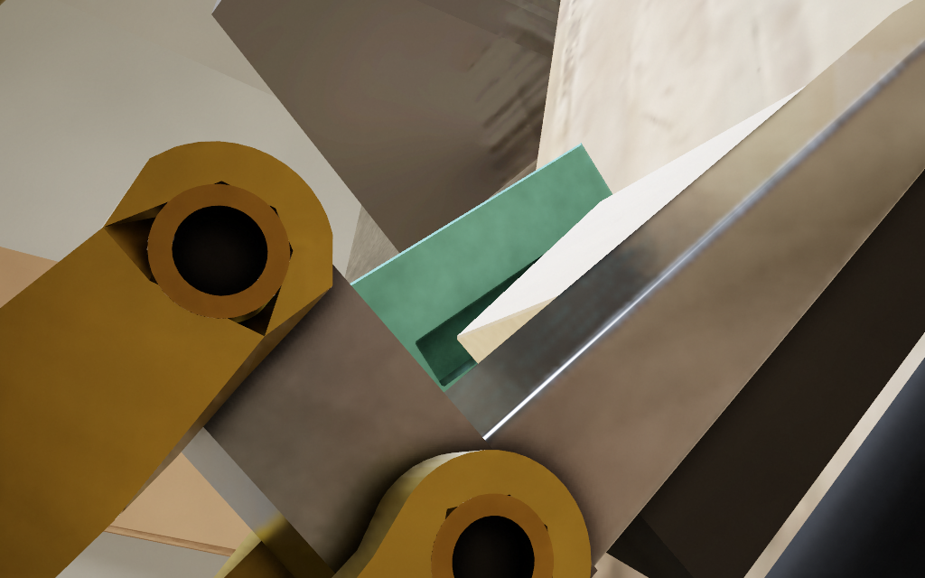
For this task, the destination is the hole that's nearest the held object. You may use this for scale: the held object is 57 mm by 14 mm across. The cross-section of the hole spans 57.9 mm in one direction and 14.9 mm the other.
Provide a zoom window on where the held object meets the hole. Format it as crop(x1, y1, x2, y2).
crop(300, 120, 670, 490)
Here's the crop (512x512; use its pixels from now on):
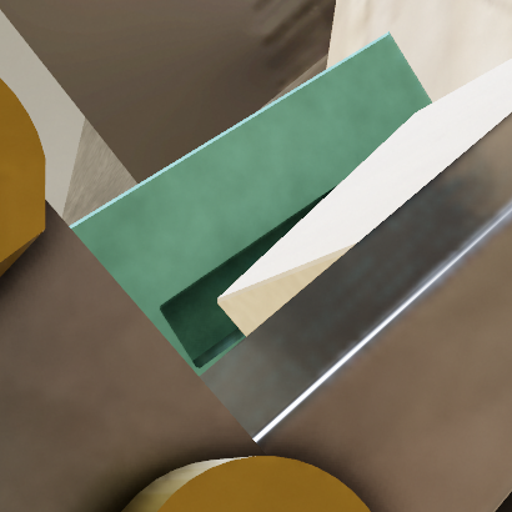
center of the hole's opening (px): [279, 266]
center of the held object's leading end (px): [343, 230]
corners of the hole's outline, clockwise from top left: [158, 307], [353, 174], [388, 230], [197, 369]
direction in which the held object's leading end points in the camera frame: [-0.34, 0.18, 0.92]
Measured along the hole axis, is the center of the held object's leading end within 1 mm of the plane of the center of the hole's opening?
no
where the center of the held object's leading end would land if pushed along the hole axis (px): [260, 266]
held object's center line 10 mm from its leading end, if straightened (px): [373, 217]
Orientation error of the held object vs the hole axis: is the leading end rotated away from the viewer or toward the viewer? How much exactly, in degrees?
7.3° away
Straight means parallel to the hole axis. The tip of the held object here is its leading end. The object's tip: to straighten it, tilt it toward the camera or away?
Toward, by 7.3°.
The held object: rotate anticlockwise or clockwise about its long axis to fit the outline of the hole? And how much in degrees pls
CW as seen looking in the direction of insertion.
8.4° clockwise
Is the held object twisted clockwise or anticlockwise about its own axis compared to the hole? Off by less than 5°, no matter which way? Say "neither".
anticlockwise
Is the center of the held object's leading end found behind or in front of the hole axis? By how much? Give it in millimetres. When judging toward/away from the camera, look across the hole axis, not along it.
4.2 mm in front
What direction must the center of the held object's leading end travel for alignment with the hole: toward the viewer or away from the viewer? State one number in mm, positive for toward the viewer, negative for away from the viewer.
-4.2
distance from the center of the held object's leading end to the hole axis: 4.5 mm
